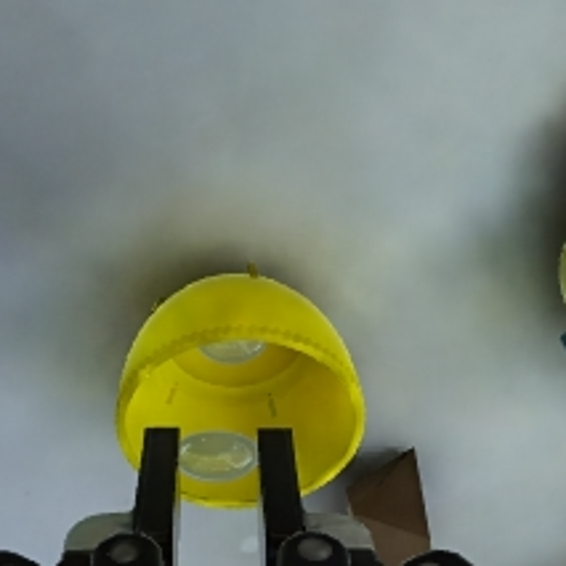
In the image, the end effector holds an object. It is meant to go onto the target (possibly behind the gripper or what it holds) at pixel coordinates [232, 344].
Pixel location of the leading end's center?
[215, 443]
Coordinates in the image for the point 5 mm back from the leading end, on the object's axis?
[215, 466]
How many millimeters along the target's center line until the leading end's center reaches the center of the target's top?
39.5 mm
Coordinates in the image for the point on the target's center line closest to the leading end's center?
[238, 463]
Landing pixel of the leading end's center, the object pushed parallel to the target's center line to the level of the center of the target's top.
[212, 324]
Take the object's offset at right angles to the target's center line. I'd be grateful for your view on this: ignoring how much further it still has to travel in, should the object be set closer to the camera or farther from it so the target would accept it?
farther
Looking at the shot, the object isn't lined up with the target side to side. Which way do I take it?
Right
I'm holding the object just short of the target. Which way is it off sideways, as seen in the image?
Left.
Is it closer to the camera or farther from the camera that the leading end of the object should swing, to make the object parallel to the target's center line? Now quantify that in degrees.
25 deg farther
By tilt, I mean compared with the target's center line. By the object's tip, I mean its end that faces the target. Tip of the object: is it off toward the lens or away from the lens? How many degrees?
Toward the lens, 25°
